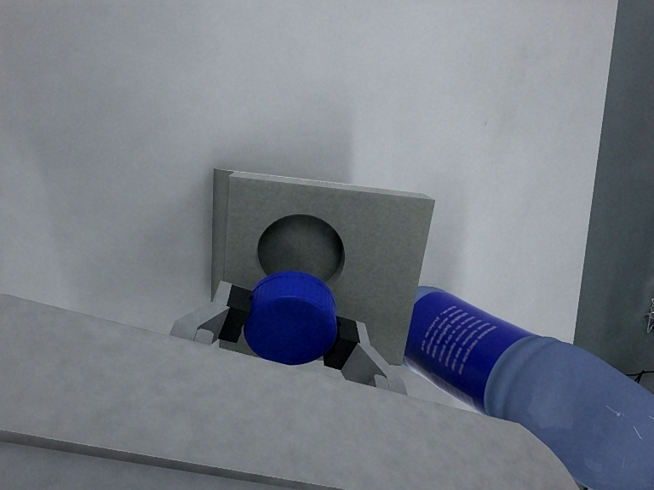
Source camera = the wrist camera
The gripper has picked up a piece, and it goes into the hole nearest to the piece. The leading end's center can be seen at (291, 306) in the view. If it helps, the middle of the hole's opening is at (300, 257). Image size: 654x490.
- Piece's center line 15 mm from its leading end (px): (290, 329)
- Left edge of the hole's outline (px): (255, 258)
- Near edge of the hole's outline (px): (300, 214)
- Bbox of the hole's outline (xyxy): [255, 214, 344, 298]
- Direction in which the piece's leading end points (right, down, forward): [-0.06, -0.50, 0.86]
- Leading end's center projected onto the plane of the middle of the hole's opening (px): (291, 289)
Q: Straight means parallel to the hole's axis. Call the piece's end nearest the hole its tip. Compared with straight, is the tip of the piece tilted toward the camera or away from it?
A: The tip is tilted 13° toward the camera.
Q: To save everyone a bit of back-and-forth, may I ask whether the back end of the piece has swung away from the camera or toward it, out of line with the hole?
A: Away
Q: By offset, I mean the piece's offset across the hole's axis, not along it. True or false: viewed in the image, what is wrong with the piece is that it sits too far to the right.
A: False
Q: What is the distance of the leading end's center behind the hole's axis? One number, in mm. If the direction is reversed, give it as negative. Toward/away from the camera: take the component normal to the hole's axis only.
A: 16.9
